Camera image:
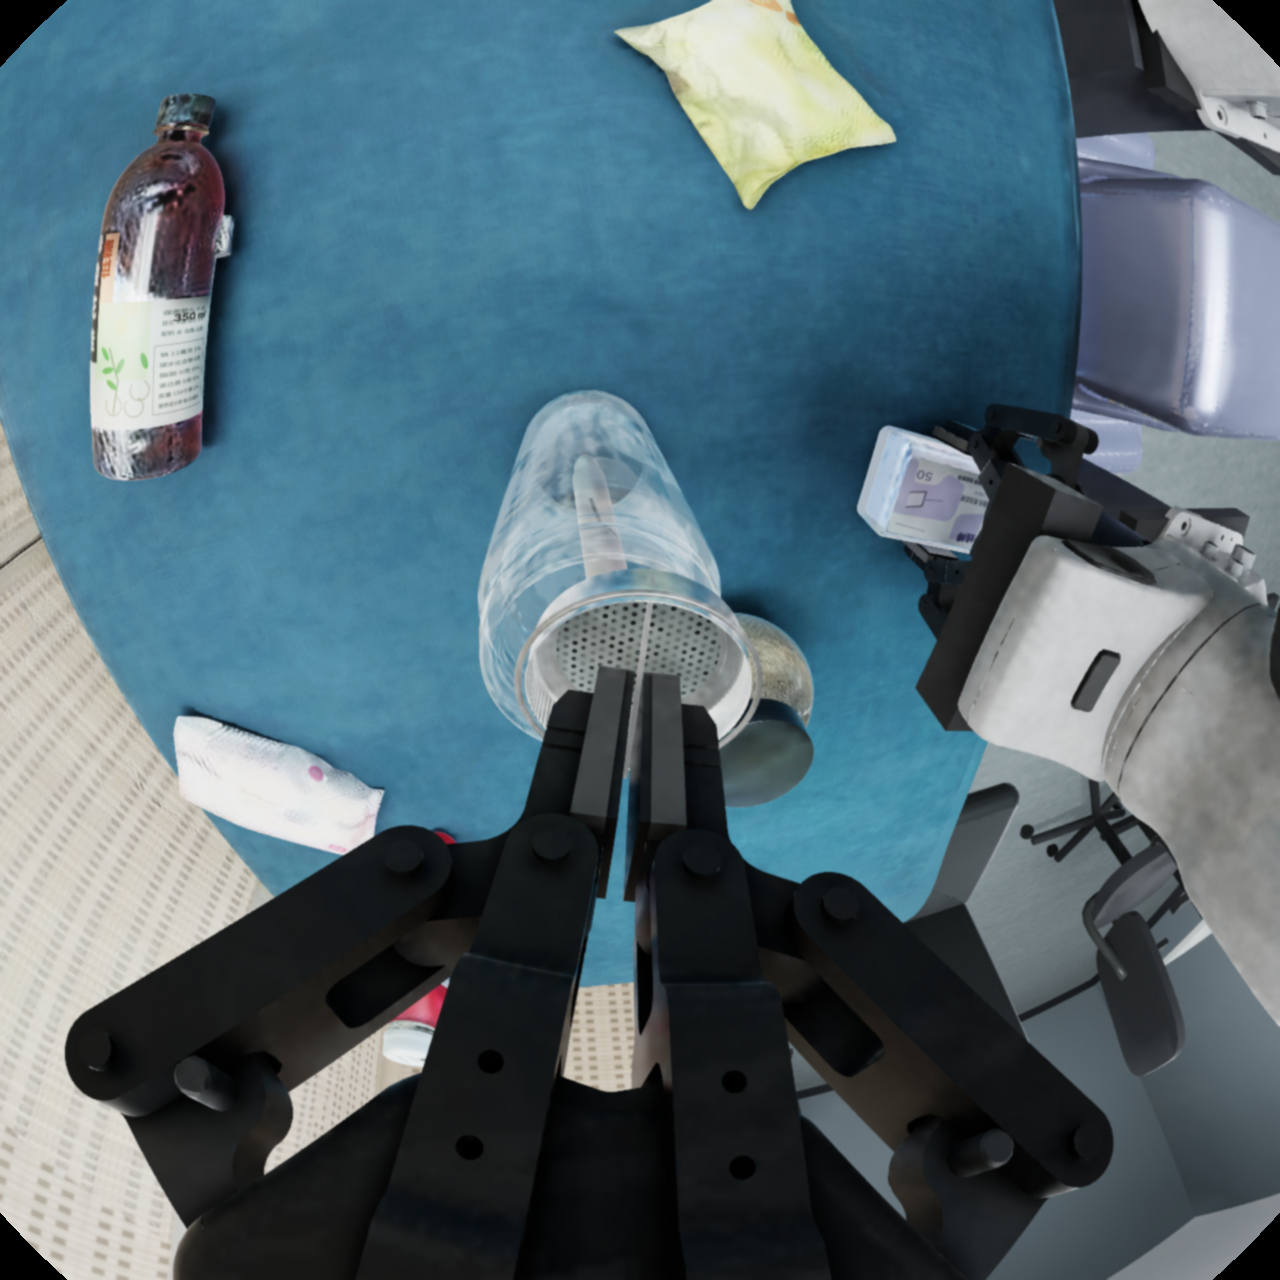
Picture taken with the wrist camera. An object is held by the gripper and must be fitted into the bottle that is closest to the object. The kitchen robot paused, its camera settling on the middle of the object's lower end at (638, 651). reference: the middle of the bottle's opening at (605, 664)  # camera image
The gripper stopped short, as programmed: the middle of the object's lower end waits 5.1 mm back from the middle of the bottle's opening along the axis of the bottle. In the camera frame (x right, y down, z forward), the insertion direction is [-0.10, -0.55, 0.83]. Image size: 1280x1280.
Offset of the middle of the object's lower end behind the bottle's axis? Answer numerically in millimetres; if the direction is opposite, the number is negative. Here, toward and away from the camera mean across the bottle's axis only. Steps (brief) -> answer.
Leading end at (638, 651), bottle at (605, 664)
Gap along the axis ≈ 5.1 mm
Pushed straight in, it lands at (636, 638)
Its miss has a component of 21.9 px toward the viewer
Scale that way ≈ 3.57 px/mm
Offset = 21.9 / 3.57 = 6.1 mm
=> -6.1
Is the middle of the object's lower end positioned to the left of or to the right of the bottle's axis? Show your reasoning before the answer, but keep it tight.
Leading end at (638, 651), bottle at (605, 664)
Gap along the axis ≈ 5.1 mm
Pushed straight in, it lands at (636, 638)
Its miss has a component of 33.4 px to the right
Scale that way ≈ 4.34 px/mm
Offset = 33.4 / 4.34 = 7.7 mm
=> Right
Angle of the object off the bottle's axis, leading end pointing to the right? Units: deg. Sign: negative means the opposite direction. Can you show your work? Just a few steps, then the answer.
Leading end at (638, 651)
10 mm back along its center line: (638, 682)
If it were straight, that would be at (643, 678)
The difference has a component of 5.1 px to the left
At about 4.82 px/mm, that's 5.1 / 4.82 = 1.1 mm
Its back end leans asin(1.1 / 10) = 6° that way, so its leading end points to the right
=> 6
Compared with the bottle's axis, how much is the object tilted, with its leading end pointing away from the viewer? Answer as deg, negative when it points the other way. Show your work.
Leading end at (638, 651)
10 mm back along its center line: (638, 682)
If it were straight, that would be at (643, 678)
The difference has a component of 3.6 px away from the viewer
At about 3.81 px/mm, that's 3.6 / 3.81 = 0.9 mm
Its back end leans asin(0.9 / 10) = 5° that way, so its leading end points toward the viewer
=> -5
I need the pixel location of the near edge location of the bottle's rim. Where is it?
(590, 561)
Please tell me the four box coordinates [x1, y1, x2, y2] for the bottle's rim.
[491, 560, 718, 747]
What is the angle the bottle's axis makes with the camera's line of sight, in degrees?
36°
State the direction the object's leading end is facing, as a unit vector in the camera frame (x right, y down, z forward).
[-0.01, -0.63, 0.77]
